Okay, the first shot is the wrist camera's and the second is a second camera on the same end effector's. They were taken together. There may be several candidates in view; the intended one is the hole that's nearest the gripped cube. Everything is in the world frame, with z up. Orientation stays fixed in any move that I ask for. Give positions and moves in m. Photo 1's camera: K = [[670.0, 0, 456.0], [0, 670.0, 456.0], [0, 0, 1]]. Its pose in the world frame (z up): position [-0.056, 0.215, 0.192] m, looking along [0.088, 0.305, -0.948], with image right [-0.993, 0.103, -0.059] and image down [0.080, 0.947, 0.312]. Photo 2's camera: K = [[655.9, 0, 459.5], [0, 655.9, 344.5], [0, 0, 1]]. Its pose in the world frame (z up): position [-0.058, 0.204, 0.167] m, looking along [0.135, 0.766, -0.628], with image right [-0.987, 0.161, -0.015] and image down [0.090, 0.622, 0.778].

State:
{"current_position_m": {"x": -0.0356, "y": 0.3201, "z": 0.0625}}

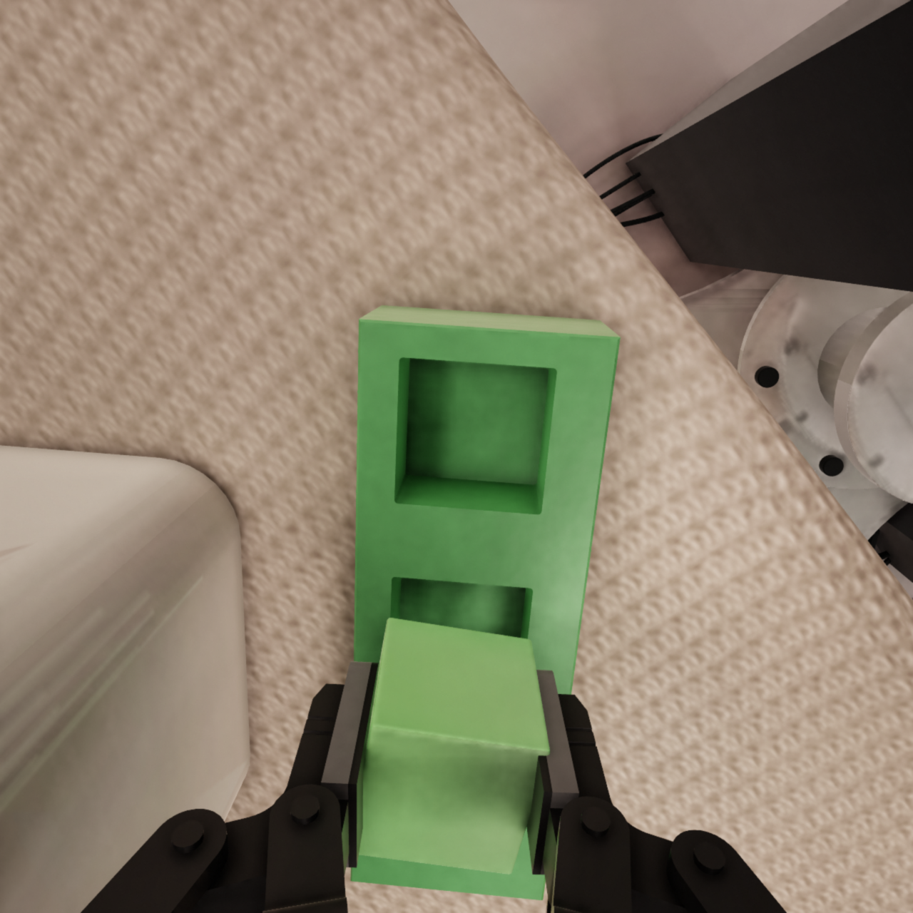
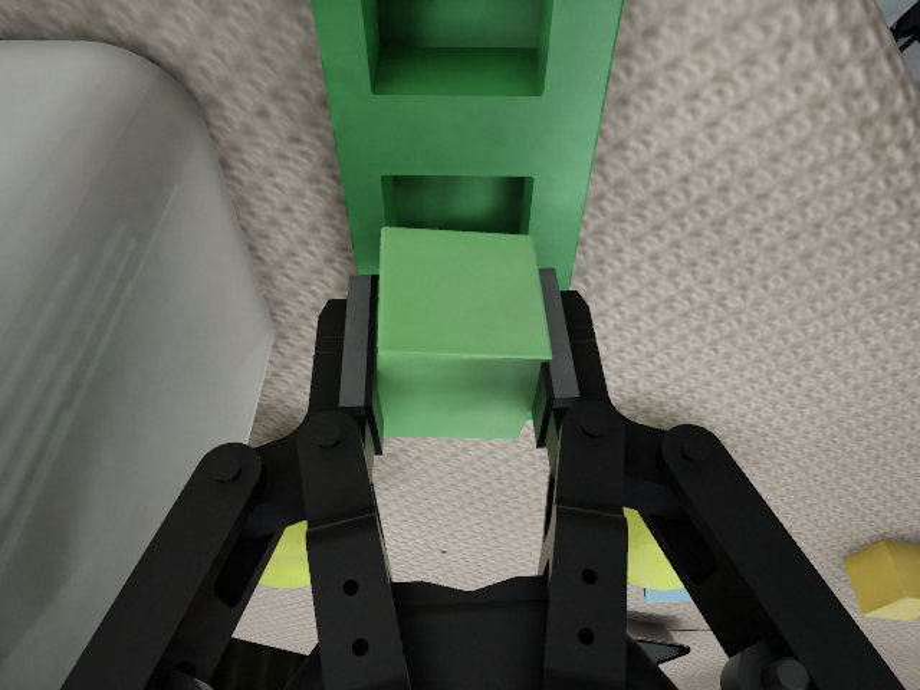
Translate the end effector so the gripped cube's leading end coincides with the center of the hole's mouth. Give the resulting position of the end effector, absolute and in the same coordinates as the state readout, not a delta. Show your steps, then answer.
Now at {"x": -0.0356, "y": 0.3201, "z": 0.0625}
Move by {"x": -0.0021, "y": -0.0022, "z": -0.0147}
x: -0.0356 - 0.0021 = -0.0377
y: 0.3201 - 0.0022 = 0.3179
z: 0.0625 - 0.0147 = 0.0478
Answer: {"x": -0.0377, "y": 0.3179, "z": 0.0478}
